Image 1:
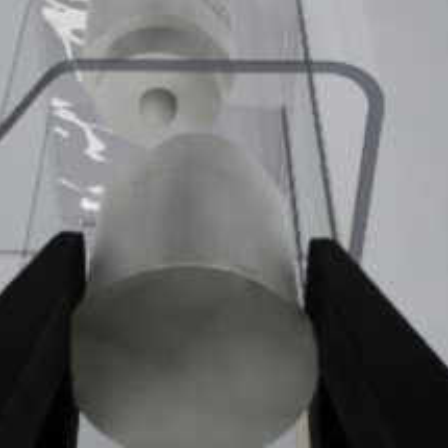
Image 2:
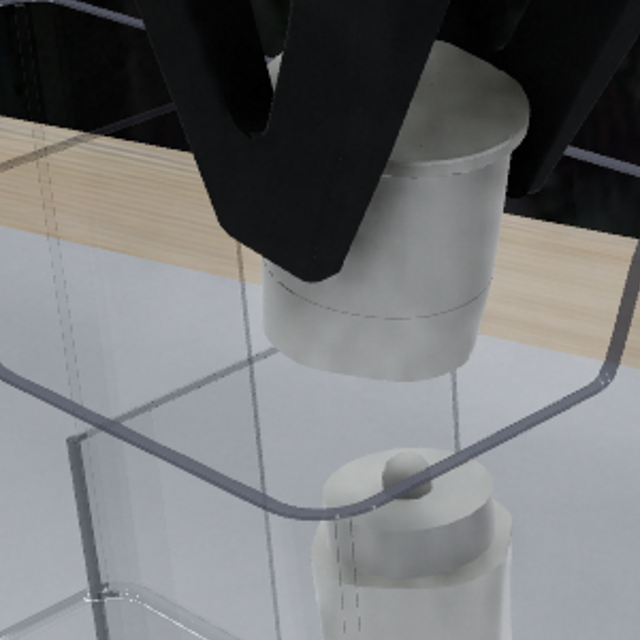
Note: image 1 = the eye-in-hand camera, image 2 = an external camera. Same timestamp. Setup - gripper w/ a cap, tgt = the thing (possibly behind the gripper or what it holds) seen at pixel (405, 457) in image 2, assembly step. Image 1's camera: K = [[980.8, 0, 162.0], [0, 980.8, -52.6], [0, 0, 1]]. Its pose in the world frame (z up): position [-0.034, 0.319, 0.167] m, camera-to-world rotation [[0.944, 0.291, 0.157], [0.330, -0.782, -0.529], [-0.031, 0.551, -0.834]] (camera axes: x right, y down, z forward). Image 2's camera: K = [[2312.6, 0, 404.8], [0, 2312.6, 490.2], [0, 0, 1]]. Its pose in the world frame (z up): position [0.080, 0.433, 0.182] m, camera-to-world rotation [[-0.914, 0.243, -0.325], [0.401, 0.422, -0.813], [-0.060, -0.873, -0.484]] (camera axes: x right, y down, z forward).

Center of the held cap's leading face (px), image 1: (192, 213)
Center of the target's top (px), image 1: (157, 119)
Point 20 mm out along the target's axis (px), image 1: (151, 227)
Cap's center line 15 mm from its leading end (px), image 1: (191, 294)
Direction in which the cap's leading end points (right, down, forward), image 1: [0.04, -0.36, 0.93]
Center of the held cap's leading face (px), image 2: (372, 317)
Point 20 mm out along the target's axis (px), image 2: (394, 292)
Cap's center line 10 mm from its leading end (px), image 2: (380, 235)
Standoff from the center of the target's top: 19.6 mm
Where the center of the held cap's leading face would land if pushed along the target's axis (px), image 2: (384, 481)
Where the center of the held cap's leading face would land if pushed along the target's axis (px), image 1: (193, 108)

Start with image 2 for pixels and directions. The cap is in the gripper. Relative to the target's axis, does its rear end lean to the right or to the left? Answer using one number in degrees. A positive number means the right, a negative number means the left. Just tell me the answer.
8

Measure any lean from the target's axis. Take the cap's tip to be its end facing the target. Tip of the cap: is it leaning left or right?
Left.

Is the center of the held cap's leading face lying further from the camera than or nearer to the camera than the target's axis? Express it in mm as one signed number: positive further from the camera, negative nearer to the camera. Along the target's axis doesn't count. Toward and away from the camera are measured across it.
-5.3

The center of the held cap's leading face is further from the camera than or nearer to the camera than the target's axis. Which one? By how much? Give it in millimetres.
5.3 mm nearer

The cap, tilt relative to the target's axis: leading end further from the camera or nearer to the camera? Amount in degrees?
9 deg further

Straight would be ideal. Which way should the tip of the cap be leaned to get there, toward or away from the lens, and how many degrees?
Toward the lens, 9°
